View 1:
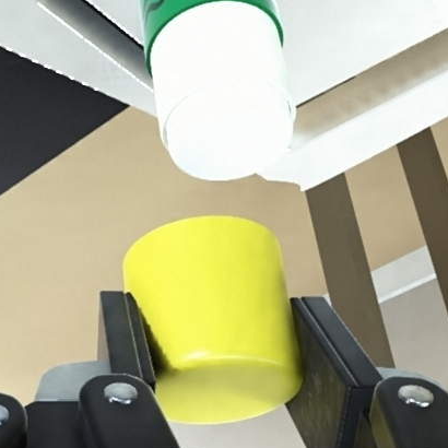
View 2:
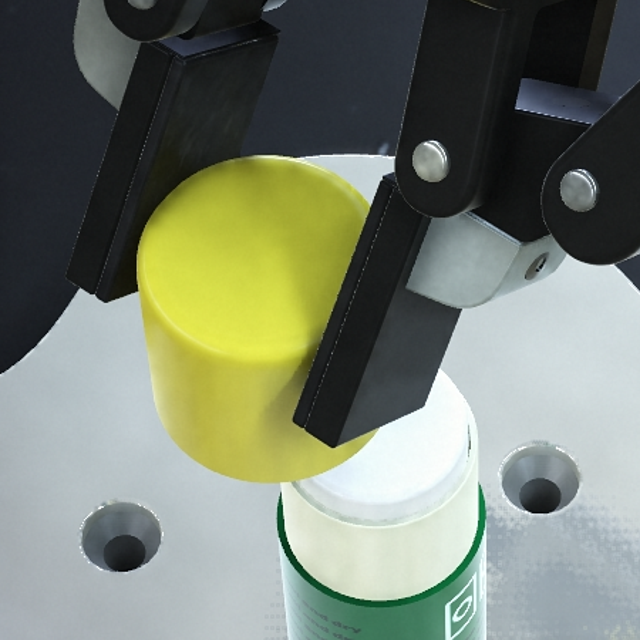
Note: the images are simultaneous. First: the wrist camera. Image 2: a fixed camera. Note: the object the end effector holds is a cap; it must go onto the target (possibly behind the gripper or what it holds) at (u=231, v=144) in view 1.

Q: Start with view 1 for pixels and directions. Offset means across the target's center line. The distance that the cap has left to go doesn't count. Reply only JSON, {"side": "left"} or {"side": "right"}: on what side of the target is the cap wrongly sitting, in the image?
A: {"side": "left"}

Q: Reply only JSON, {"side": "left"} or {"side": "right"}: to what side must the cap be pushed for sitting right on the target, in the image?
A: {"side": "right"}

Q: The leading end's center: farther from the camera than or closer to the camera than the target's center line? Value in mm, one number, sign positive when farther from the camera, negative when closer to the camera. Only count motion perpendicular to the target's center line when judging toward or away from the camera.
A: 9.7
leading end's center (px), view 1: (200, 260)
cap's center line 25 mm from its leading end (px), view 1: (216, 373)
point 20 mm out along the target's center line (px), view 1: (246, 227)
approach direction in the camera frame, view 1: [-0.05, -0.87, 0.49]
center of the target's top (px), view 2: (376, 421)
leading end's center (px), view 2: (274, 379)
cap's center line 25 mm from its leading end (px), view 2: (263, 271)
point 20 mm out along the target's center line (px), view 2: (372, 342)
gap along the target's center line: 19.6 mm
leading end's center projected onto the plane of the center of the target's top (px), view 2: (281, 456)
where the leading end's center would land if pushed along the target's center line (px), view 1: (189, 182)
